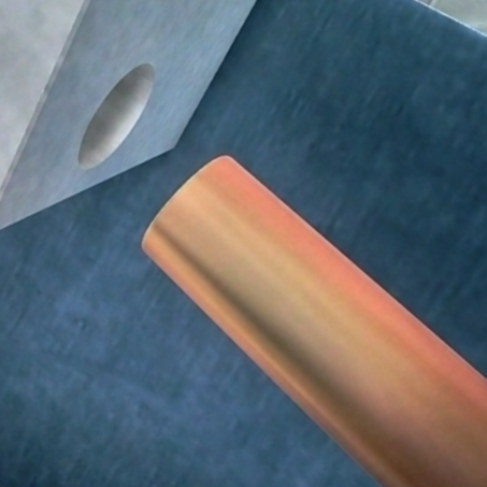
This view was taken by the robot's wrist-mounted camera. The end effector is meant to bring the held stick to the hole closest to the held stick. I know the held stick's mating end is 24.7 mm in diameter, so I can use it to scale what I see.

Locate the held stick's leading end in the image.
(184, 201)
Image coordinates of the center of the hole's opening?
(117, 117)
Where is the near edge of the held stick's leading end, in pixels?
(172, 195)
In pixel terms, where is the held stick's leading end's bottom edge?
(142, 248)
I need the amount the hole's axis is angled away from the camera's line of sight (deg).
71.6°
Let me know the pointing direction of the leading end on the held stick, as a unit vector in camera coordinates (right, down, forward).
[-0.70, -0.66, 0.28]
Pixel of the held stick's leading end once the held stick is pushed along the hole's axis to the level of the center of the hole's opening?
(94, 139)
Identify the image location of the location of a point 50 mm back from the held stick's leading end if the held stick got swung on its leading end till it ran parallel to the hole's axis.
(421, 364)
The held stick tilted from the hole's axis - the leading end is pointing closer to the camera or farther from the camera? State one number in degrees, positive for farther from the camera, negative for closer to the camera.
2.2
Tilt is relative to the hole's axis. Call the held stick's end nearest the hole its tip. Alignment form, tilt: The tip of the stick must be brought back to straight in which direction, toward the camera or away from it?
The tip must be brought back 2.2° toward the camera.
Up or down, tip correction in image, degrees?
Down 8.2°
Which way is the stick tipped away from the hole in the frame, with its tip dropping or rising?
rising
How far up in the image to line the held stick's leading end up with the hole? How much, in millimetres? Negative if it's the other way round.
6
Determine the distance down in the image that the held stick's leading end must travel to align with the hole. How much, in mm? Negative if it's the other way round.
-6
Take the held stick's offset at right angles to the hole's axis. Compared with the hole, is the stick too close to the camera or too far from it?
Too close
